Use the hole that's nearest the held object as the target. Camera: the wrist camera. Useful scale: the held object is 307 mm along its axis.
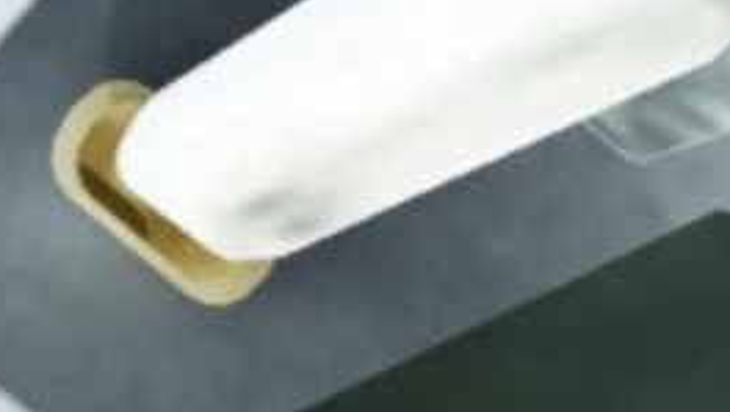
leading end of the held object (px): [188, 192]
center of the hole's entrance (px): [171, 193]
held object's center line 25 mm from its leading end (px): [291, 136]
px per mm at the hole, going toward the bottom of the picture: 10.4
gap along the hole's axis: 4 mm
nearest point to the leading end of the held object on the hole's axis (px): [187, 190]
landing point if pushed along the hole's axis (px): [172, 195]
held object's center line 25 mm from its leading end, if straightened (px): [313, 175]
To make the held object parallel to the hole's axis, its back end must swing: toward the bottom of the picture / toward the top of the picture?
down
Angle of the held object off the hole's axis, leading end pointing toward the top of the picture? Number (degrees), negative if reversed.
-9
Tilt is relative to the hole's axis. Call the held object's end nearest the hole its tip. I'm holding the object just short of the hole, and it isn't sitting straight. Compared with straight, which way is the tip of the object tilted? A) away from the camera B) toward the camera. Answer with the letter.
A
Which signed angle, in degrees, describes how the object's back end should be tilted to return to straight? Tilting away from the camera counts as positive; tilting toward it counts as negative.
+4°
